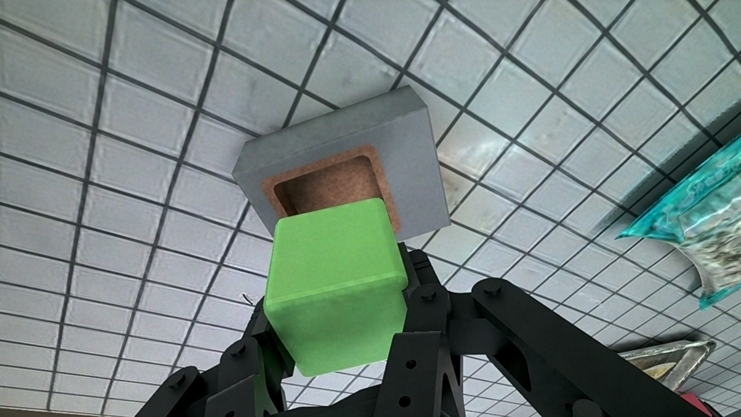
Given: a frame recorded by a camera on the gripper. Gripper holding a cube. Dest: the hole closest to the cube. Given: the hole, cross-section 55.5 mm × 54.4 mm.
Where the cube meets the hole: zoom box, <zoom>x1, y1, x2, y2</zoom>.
<zoom>200, 60, 490, 350</zoom>
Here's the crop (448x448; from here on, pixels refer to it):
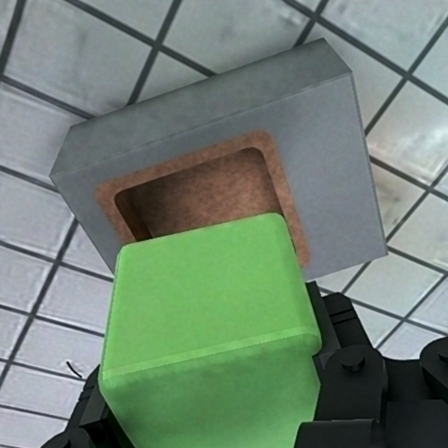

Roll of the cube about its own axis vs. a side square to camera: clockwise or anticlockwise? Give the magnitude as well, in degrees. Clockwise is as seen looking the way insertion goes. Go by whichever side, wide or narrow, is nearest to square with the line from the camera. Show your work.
Across its leading end, its midline runs from (143, 301) to (290, 268)
Square to the camera, that would run from (140, 292) to (291, 277)
So it's rolled about 9° anticlockwise
=> 9 deg anticlockwise

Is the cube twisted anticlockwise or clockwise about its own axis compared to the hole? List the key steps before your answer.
Across its leading end, its midline runs from (143, 301) to (290, 268)
Matched to the hole, that would run from (146, 307) to (289, 261)
So it's rolled about 7° clockwise
=> Clockwise

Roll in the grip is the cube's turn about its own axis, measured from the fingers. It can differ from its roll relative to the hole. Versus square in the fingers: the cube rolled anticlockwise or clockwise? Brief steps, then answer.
Across its leading end, its midline runs from (143, 301) to (290, 268)
Square in the fingers, that would run from (146, 306) to (289, 262)
So it's rolled about 6° clockwise
=> Clockwise

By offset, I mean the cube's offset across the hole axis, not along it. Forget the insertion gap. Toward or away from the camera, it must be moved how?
Away from the camera

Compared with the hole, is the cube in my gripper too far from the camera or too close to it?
It's too close to the camera.
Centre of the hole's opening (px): (211, 229)
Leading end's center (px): (217, 284)
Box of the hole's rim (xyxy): [109, 143, 298, 300]
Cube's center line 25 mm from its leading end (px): (222, 343)
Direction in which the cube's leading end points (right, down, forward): [-0.14, -0.57, 0.81]
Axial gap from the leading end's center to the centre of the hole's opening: 34.8 mm
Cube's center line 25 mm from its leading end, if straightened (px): (222, 344)
